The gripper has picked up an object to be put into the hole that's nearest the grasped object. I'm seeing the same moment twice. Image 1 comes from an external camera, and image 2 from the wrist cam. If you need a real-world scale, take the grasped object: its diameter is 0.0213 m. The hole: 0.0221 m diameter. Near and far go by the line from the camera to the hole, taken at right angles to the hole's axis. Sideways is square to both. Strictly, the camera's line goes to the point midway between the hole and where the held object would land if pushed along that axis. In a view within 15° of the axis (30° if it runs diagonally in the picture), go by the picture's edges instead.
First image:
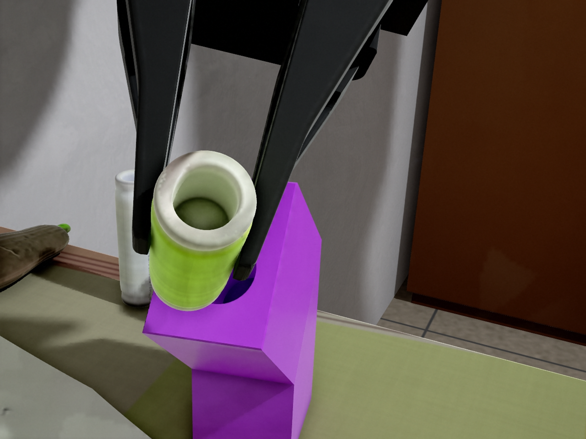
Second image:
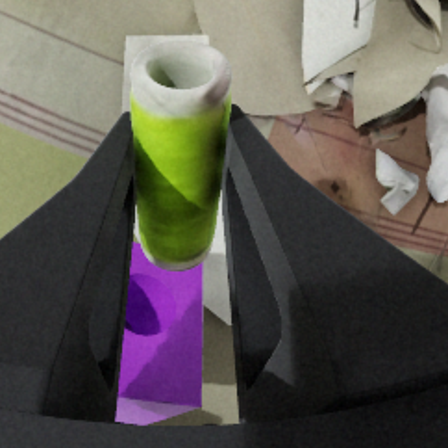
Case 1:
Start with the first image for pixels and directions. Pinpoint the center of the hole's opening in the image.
(221, 269)

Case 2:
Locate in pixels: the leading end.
(187, 275)

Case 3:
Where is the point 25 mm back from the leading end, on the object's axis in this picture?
(193, 251)

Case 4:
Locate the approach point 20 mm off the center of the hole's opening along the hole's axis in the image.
(202, 246)

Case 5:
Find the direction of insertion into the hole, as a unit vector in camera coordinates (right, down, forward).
[0.19, 0.40, 0.90]

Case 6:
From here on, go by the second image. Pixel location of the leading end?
(176, 243)

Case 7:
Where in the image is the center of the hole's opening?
(143, 304)

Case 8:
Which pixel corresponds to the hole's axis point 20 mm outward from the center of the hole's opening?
(167, 280)

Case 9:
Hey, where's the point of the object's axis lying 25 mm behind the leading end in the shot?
(178, 192)

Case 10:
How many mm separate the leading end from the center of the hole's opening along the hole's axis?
24.6 mm

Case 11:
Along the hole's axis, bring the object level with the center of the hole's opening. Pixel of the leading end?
(146, 275)

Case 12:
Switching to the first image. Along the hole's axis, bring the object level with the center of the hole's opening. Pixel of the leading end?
(213, 302)

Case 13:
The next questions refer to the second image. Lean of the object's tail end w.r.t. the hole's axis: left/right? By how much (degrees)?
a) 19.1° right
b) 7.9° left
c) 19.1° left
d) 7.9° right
c

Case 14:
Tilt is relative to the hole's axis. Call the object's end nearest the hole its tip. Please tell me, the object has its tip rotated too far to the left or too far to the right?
Too far to the right.

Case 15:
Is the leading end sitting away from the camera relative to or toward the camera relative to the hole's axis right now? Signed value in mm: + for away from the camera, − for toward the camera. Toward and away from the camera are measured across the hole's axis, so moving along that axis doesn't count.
9.0
